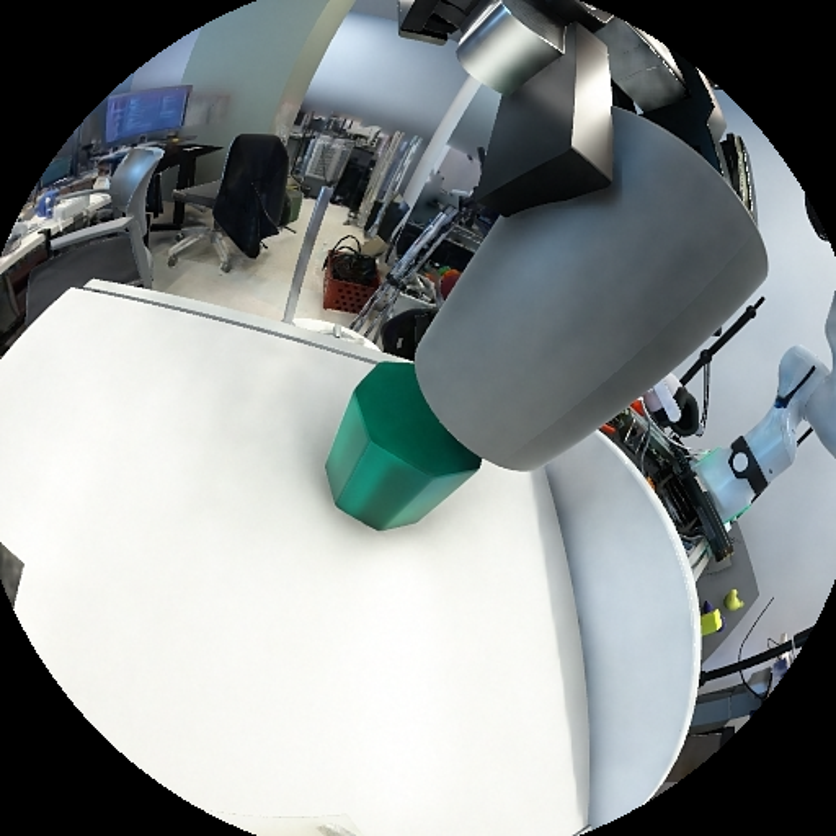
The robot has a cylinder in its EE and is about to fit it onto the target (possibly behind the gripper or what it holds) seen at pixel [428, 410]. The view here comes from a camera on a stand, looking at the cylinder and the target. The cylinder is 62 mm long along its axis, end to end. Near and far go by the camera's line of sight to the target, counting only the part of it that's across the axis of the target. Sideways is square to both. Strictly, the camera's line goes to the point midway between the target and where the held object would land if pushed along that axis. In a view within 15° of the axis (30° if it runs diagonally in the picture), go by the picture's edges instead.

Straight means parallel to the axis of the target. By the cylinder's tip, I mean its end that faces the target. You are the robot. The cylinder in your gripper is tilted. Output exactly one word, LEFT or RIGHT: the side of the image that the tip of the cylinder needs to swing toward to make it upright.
RIGHT
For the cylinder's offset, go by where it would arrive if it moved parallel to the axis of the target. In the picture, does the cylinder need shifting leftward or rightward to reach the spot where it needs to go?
It needs shifting leftward.
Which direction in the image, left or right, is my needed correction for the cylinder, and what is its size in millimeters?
Left, 10.4 mm
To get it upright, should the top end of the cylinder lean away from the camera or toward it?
away
